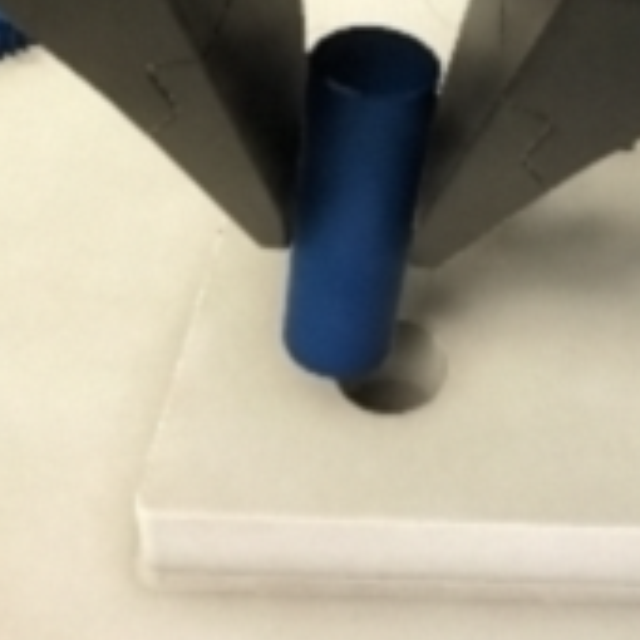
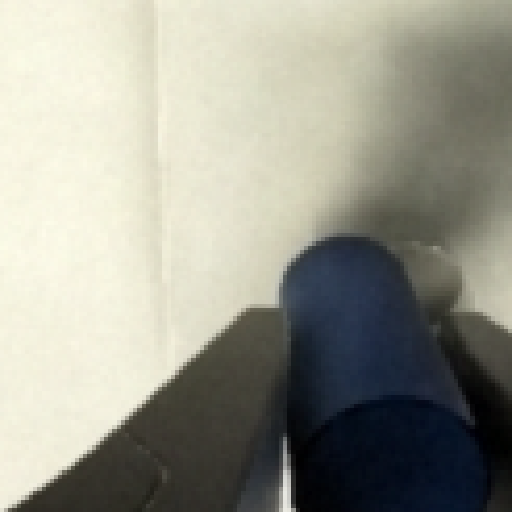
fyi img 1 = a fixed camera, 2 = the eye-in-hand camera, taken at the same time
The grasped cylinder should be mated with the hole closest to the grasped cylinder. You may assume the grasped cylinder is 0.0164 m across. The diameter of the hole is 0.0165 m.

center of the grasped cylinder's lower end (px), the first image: (338, 334)
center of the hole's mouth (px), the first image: (391, 363)
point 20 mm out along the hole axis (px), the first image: (396, 263)
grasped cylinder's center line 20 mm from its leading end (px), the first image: (352, 233)
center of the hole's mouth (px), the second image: (408, 307)
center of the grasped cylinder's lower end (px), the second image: (344, 298)
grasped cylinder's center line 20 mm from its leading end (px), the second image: (359, 358)
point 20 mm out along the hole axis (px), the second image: (417, 366)
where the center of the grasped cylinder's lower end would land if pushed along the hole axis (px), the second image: (344, 290)
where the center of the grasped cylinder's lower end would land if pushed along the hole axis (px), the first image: (338, 349)
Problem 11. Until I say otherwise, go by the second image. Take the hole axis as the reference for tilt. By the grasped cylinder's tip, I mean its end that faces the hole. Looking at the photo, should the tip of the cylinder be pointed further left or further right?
It should be pointed further right.
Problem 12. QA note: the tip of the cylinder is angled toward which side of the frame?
Left
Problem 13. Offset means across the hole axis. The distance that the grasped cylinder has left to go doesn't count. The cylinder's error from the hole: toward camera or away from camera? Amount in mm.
Toward camera, 2.9 mm.
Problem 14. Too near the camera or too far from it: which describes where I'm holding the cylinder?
Too near the camera.
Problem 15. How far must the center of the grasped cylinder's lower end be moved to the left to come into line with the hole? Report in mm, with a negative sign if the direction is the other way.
-7.8
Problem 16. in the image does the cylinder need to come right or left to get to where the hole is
right
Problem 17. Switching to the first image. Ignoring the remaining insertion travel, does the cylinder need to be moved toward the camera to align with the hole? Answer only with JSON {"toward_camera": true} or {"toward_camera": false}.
{"toward_camera": true}
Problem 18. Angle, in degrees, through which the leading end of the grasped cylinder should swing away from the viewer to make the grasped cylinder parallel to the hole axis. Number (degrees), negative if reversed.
-0.6
